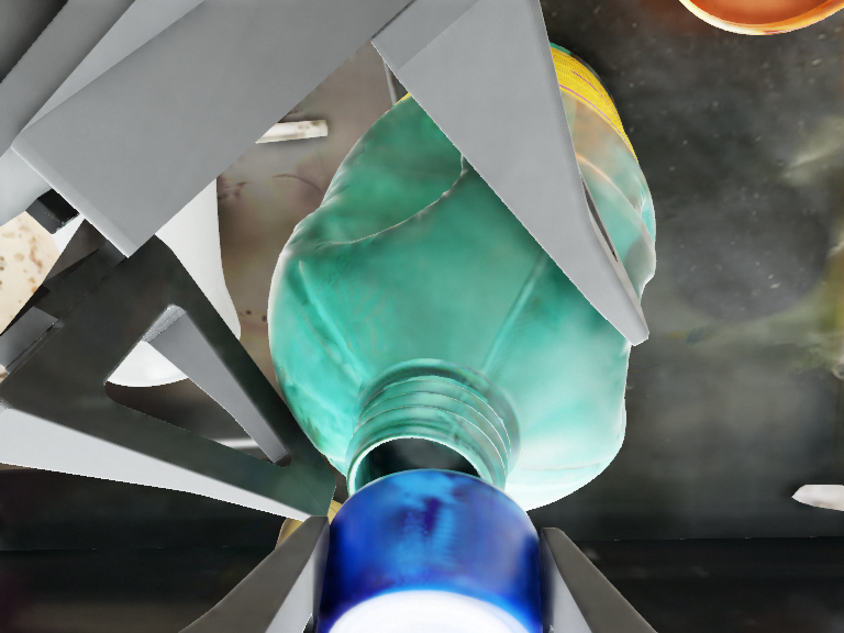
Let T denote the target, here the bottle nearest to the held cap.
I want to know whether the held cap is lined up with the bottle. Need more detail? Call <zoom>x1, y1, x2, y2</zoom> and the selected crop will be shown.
<zoom>290, 293, 630, 633</zoom>
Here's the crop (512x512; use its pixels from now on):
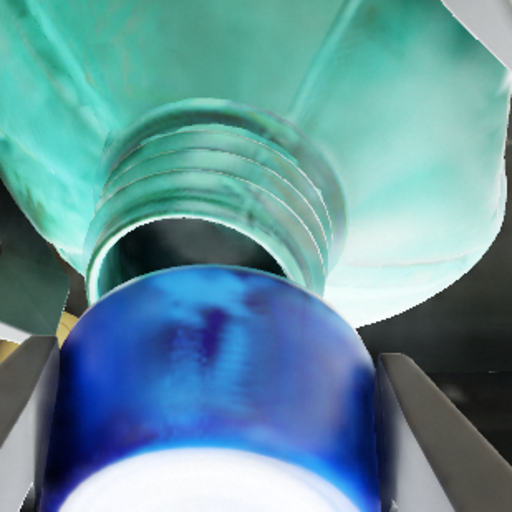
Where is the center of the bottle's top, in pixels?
[193, 304]
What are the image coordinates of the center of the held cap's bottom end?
[215, 382]
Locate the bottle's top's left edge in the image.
[83, 275]
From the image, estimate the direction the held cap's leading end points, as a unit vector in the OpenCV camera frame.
[0.04, -0.50, 0.87]
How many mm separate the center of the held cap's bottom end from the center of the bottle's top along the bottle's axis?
12.0 mm
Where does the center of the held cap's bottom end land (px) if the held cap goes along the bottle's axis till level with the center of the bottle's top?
[231, 309]
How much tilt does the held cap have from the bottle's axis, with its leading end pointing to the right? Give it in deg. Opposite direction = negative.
-8
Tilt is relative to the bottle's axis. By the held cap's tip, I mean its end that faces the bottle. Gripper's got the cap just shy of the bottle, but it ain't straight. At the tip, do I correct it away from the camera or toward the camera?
Away
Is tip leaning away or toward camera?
toward
